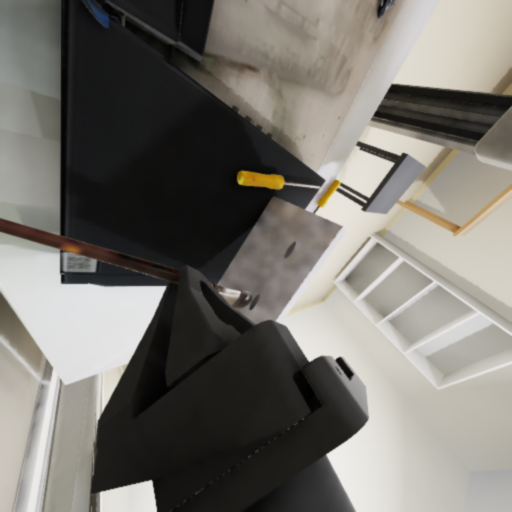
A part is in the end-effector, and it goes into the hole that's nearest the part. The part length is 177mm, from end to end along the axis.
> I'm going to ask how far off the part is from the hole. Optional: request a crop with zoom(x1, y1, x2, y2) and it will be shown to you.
zoom(190, 260, 290, 360)
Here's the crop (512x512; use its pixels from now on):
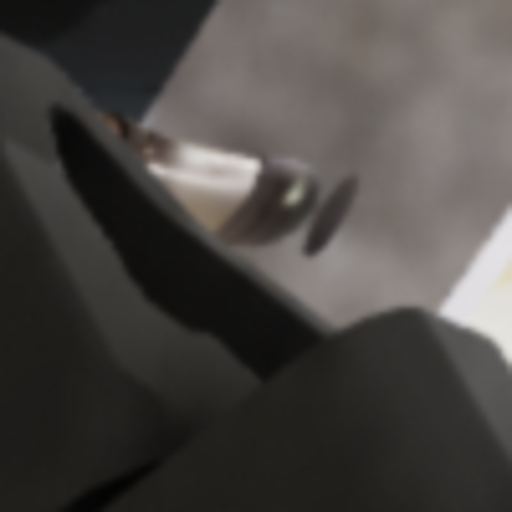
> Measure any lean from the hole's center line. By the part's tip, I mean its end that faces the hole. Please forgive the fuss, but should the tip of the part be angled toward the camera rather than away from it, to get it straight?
Yes
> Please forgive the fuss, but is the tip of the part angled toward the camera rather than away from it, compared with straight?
No
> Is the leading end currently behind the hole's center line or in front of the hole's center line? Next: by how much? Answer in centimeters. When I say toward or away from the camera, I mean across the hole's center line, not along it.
0.19 cm in front
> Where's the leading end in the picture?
(307, 217)
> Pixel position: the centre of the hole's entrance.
(330, 216)
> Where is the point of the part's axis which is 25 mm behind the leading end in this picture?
(248, 197)
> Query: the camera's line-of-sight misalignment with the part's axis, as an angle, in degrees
29
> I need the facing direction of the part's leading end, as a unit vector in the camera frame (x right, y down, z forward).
[0.43, 0.37, 0.82]
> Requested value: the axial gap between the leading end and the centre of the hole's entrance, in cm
1.08
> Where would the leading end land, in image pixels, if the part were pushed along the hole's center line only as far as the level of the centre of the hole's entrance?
(337, 220)
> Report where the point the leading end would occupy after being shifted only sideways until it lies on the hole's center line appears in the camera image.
(301, 213)
